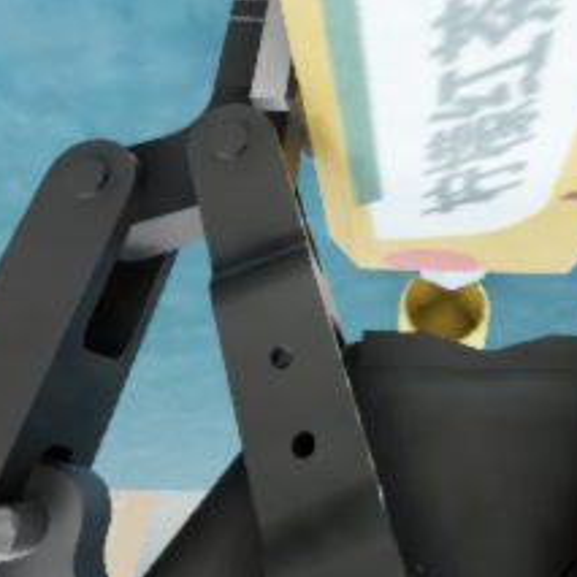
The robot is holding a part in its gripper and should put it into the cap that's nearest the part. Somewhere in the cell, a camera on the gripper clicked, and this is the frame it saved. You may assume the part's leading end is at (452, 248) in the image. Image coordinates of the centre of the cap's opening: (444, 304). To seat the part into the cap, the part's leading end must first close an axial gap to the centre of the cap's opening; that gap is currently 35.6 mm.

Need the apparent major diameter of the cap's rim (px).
78
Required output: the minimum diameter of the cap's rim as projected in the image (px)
71
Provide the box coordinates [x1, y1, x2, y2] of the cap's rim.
[406, 269, 483, 341]
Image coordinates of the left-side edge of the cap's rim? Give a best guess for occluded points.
(405, 299)
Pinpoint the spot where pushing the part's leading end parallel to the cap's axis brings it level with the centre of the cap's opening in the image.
(445, 313)
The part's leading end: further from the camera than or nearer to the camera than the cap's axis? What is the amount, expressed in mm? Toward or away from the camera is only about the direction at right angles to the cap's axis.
3.3 mm nearer
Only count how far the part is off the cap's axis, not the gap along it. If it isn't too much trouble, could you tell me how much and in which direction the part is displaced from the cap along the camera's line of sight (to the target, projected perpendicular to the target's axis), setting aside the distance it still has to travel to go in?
3.3 mm toward the camera
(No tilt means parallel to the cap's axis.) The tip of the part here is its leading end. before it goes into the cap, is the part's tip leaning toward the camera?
no
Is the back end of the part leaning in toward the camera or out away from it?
toward
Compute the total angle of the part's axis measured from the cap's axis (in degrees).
11
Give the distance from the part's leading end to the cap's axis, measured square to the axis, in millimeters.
3.4
